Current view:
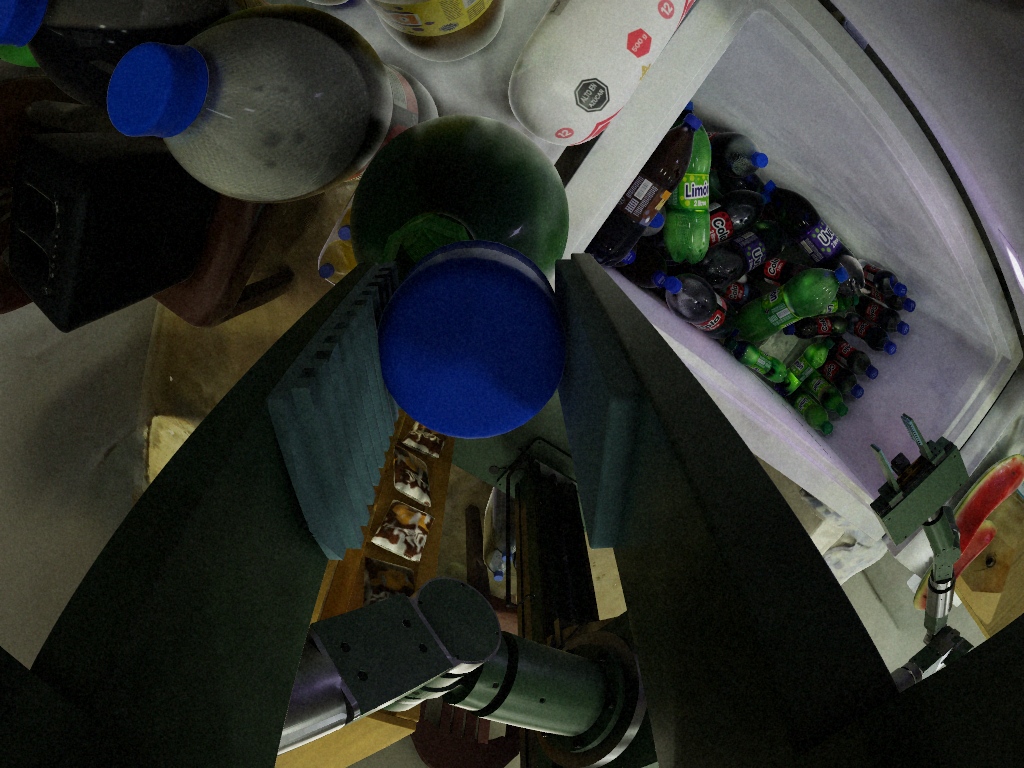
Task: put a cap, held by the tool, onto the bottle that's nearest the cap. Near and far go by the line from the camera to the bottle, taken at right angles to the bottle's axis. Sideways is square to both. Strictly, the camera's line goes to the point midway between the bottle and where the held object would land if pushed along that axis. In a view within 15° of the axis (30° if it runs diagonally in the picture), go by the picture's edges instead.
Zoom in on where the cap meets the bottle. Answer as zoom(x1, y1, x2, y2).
zoom(350, 140, 700, 490)
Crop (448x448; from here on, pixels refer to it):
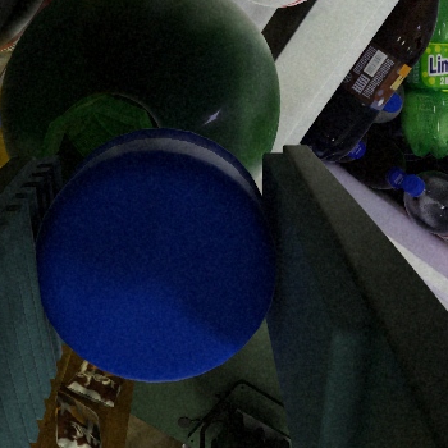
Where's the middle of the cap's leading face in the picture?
(160, 235)
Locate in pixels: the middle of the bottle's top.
(95, 166)
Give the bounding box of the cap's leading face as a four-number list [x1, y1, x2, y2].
[55, 128, 268, 333]
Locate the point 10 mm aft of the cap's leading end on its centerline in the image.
(156, 256)
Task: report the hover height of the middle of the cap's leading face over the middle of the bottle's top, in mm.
34.4
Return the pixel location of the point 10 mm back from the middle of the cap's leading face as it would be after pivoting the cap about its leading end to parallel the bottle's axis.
(155, 262)
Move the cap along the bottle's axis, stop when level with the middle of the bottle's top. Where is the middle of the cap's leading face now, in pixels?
(172, 176)
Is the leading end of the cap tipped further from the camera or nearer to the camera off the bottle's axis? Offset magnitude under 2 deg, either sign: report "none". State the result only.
further
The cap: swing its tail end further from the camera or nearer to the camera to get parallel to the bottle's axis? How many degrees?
5 deg further
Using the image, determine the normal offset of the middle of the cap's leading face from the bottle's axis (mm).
15.6
